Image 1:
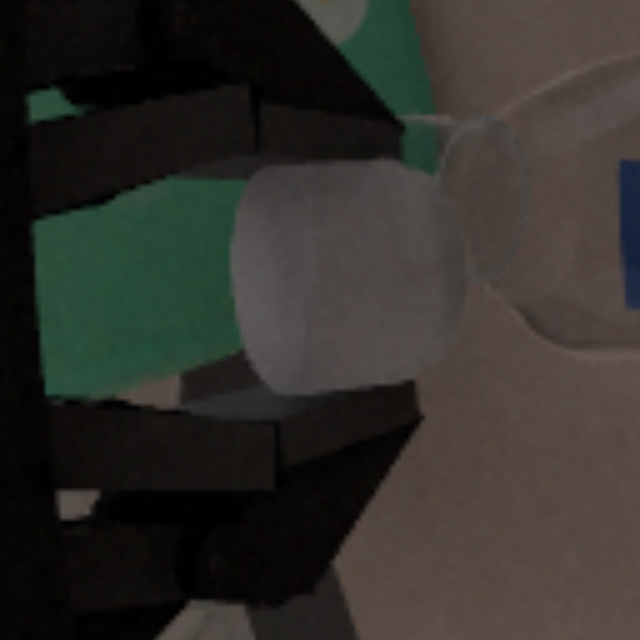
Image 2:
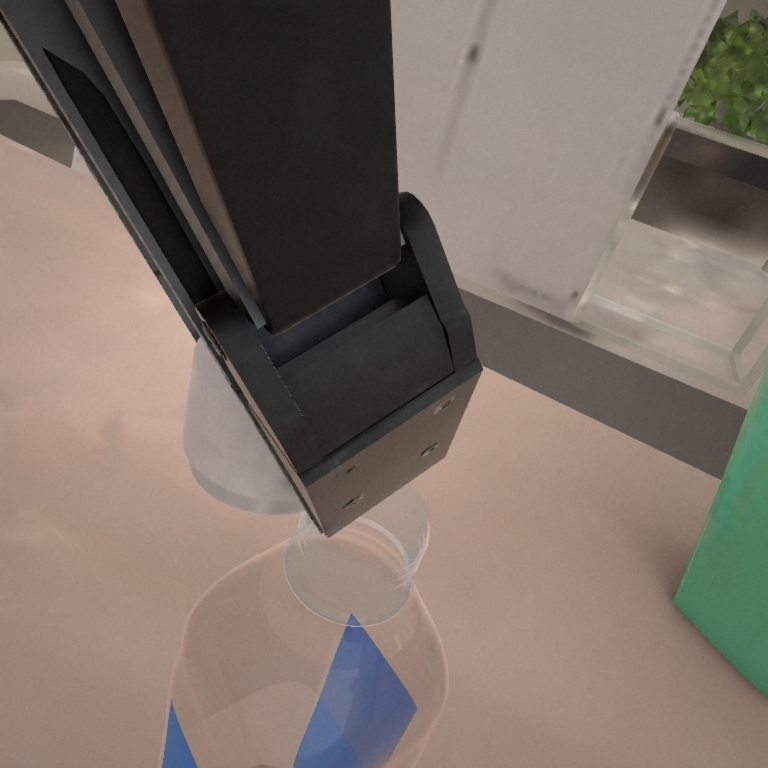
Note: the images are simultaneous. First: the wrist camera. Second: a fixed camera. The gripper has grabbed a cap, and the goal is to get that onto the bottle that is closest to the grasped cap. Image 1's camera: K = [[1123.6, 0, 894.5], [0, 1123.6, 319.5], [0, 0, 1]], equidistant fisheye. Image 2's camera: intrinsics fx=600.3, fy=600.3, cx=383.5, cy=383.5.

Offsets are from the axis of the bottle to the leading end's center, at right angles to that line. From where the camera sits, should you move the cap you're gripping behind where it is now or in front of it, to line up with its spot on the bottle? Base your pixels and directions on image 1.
Behind
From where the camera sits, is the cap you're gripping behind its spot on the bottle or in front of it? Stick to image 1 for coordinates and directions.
In front
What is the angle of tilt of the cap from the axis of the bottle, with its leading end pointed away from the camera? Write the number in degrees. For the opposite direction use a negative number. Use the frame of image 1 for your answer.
-1.6
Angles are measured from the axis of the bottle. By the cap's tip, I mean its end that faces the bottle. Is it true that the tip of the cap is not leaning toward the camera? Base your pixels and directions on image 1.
No
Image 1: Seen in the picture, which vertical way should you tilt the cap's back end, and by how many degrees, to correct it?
Up, 4.7°
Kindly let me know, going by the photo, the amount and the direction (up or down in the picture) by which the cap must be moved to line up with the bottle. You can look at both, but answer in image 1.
Up, 11.2 mm
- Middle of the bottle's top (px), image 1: (398, 194)
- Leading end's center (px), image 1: (417, 267)
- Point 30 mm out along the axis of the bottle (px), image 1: (232, 186)
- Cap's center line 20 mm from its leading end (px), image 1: (294, 278)
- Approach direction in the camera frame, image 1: [0.57, -0.02, 0.82]
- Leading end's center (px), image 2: (266, 464)
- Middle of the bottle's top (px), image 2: (368, 514)
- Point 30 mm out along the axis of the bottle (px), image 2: (410, 398)
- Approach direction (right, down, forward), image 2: [-0.26, 0.81, 0.53]
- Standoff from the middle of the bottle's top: 7.3 mm
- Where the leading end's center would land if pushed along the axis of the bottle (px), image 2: (260, 491)
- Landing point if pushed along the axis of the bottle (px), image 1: (457, 268)
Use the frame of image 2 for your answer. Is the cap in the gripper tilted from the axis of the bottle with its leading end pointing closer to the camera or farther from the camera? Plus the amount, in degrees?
Closer, 4.8°
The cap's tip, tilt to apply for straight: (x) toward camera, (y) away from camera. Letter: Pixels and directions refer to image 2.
y
